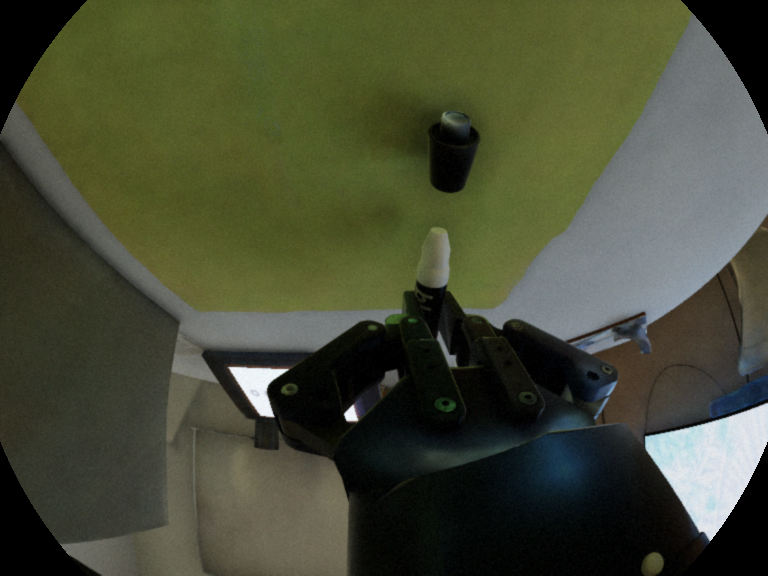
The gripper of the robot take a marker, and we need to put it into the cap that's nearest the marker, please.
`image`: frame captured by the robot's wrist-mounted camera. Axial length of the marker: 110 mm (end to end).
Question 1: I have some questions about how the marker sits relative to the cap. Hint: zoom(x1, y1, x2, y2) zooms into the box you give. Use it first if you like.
zoom(340, 130, 530, 320)
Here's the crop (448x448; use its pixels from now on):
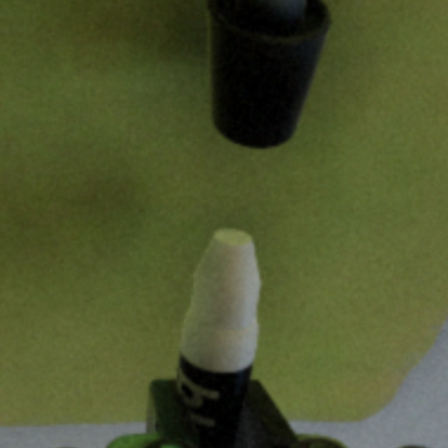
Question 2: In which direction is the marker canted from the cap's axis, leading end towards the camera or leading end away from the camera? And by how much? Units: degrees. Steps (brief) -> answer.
Leading end at x=233, y=236
50 mm back along its center line: x=206, y=422
If it were straight, that would be at x=212, y=351
The difference has a component of 80.2 px towards the camera
At about 3.46 px/mm, that's 80.2 / 3.46 = 23.2 mm
Its rear end leans asin(23.2 / 50) = 28° that way, so its leading end points away from the camera
Answer: Away, 28°
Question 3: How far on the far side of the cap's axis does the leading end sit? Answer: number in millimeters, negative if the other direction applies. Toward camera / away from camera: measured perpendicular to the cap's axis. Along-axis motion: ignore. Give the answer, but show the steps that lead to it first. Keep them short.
Leading end at x=233, y=236, cap at x=253, y=118
Gap along the axis ≈ 31.1 mm
Pushed straight in, it lands at x=251, y=126
Its miss has a component of 8.6 px towards the camera
Scale that way ≈ 3.71 px/mm
Offset = 8.6 / 3.71 = 2.3 mm
Answer: -2.3
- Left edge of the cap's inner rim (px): x=212, y=111
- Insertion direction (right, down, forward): [-0.05, -0.45, -0.89]
